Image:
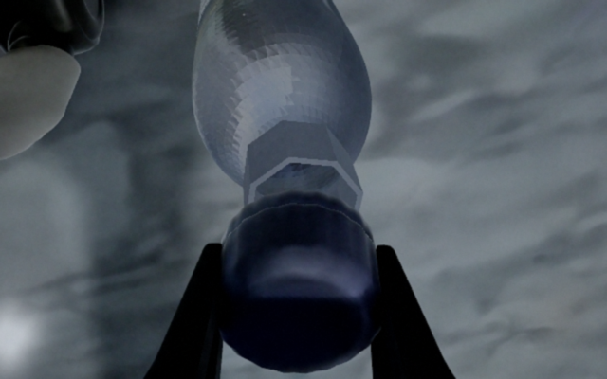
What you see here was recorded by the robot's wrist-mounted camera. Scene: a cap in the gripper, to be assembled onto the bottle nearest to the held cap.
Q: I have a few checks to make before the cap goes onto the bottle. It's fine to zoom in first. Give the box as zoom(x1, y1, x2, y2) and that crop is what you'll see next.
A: zoom(140, 119, 400, 379)
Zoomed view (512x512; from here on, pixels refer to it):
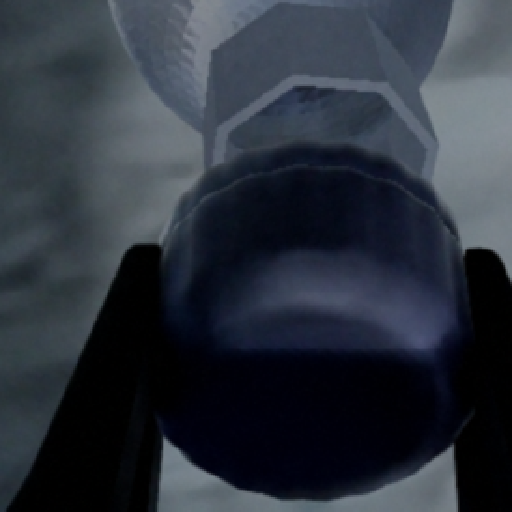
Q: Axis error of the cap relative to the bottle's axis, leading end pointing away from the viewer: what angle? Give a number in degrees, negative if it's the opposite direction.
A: -5
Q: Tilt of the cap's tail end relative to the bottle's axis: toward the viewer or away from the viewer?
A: Away
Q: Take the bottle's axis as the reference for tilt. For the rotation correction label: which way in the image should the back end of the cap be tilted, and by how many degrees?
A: Right, 5°
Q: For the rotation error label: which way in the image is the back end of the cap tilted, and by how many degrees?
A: Left, 5°
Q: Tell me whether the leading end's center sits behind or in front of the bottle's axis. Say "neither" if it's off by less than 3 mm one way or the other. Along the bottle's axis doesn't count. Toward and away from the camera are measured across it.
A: neither
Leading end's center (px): (310, 249)
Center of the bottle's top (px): (322, 176)
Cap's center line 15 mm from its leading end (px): (312, 342)
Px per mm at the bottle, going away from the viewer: 6.9
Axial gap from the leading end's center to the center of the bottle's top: 1.3 cm
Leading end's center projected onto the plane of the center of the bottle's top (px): (300, 191)
